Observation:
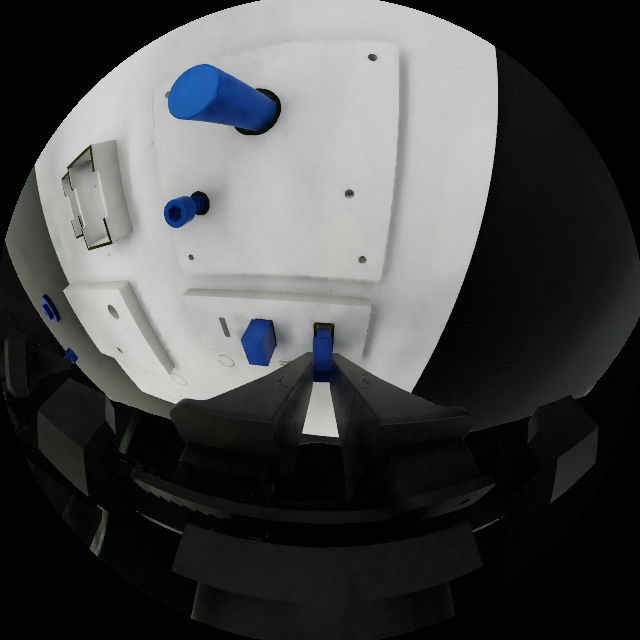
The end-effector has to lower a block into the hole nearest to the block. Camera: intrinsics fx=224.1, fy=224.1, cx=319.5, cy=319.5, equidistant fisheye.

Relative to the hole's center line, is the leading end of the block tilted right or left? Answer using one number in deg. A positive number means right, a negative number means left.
-5
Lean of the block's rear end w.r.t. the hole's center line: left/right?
right
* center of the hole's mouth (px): [323, 338]
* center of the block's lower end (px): [322, 340]
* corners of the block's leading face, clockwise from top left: [317, 328], [329, 328], [327, 352], [316, 351]
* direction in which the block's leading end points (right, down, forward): [0.02, -0.61, 0.79]
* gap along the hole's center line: 2.3 mm
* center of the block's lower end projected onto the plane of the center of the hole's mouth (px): [323, 337]
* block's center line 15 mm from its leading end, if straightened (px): [319, 360]
